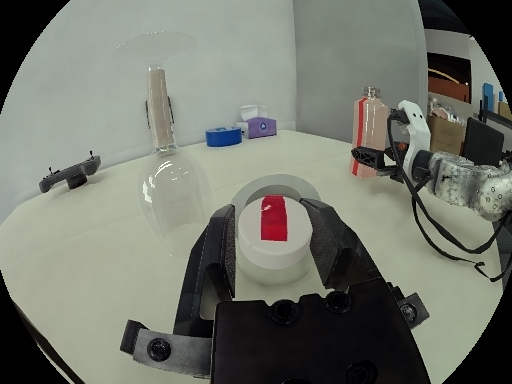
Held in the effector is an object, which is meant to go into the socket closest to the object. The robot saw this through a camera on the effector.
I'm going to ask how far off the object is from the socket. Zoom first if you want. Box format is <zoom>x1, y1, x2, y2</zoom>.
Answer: <zoom>190, 154, 420, 384</zoom>
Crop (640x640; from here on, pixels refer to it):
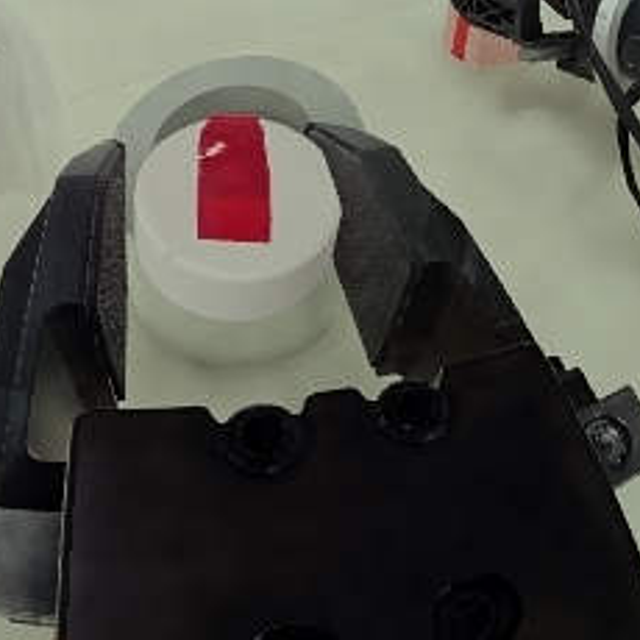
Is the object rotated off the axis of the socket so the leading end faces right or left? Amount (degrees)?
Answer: left, 12 degrees
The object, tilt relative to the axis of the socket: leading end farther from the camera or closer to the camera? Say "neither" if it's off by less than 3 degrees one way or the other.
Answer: neither
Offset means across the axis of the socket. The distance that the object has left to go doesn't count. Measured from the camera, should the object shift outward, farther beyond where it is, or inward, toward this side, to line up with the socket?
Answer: Outward
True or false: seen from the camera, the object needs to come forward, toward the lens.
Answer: False
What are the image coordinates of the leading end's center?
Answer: (235, 230)
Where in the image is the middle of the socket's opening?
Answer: (231, 144)
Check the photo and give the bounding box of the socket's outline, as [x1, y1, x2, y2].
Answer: [150, 85, 315, 217]
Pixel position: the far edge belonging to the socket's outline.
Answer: (215, 88)
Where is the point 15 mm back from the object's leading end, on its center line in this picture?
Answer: (239, 184)
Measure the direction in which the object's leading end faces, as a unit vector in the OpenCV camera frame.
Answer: [0.03, 0.74, 0.68]
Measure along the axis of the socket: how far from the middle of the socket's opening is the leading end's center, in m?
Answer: 0.0066 m
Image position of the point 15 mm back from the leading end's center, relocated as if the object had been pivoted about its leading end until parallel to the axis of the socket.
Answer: (223, 189)
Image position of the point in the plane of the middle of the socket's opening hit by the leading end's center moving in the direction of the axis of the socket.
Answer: (240, 245)
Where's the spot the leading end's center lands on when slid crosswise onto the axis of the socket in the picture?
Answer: (227, 126)
